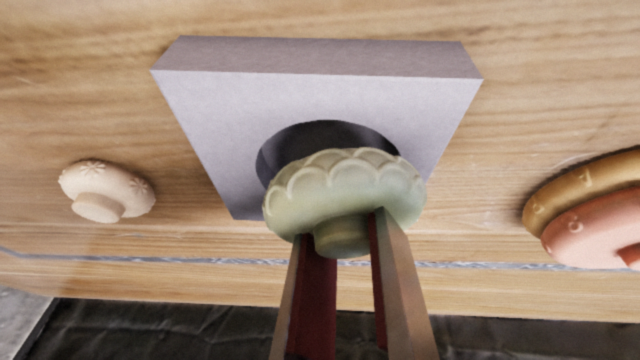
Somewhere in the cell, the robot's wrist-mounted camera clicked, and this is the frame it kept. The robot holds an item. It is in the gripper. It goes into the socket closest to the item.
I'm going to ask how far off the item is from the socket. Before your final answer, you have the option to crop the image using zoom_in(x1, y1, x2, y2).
zoom_in(230, 10, 540, 320)
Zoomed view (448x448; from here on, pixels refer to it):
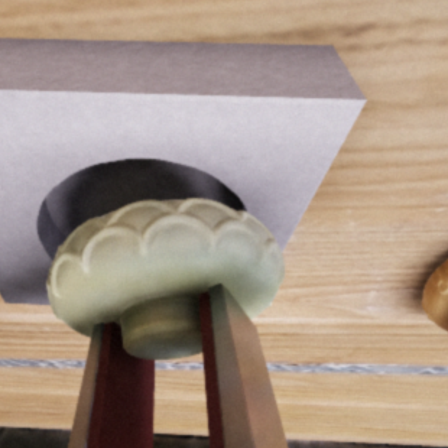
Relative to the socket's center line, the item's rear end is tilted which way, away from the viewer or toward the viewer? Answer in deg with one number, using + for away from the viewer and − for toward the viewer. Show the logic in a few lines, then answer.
If it were straight, the item would be seen about 55° from end-on
It's seen about 59° from end-on
Its rear end leans 59 - 55 = 4° away from the viewer, so its leading end points toward the viewer
Answer: 4
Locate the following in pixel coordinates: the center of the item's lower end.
(160, 261)
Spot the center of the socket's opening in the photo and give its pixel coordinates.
(142, 241)
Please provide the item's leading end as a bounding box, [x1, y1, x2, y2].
[59, 194, 263, 303]
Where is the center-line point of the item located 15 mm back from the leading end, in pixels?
(166, 306)
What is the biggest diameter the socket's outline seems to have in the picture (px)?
214
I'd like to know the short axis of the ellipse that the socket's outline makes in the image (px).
136
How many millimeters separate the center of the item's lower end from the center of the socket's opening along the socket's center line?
8.9 mm
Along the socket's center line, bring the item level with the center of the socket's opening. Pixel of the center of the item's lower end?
(160, 238)
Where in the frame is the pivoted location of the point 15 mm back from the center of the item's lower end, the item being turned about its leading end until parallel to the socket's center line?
(160, 304)
